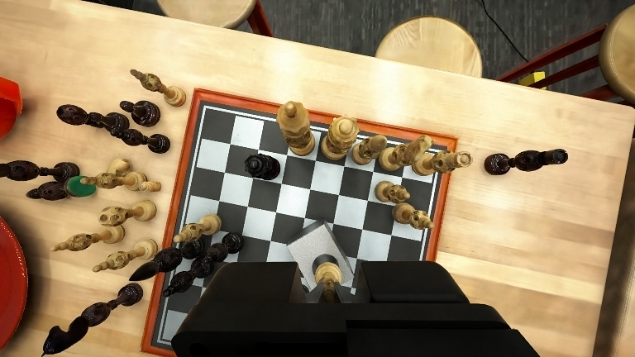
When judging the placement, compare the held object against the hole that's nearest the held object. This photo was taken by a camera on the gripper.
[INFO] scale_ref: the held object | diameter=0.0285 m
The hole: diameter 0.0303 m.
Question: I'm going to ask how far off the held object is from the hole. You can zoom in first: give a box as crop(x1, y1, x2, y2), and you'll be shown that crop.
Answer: crop(250, 187, 420, 357)
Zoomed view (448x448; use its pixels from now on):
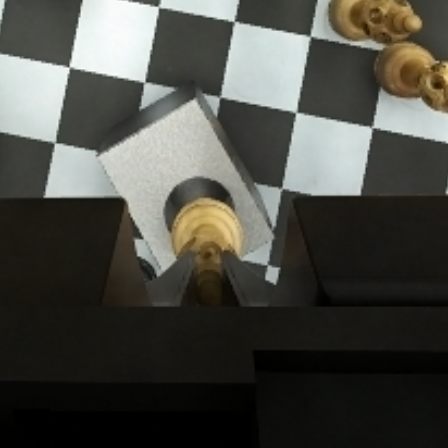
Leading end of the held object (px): [206, 236]
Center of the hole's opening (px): [199, 213]
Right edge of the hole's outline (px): [235, 211]
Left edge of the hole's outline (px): [163, 215]
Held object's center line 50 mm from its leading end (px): [208, 277]
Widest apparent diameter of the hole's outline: 73 px
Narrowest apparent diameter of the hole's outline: 71 px
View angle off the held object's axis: 12.7°
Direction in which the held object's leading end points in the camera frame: [0.04, 0.25, 0.97]
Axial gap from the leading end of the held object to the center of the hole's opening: 12 mm
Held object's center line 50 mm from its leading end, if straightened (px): [213, 317]
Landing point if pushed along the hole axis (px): [205, 222]
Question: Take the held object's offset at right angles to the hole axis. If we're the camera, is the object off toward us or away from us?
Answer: away from us
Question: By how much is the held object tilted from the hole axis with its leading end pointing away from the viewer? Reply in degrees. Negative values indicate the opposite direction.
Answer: +13.3
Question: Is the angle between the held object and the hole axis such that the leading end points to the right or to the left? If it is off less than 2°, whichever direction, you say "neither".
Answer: neither
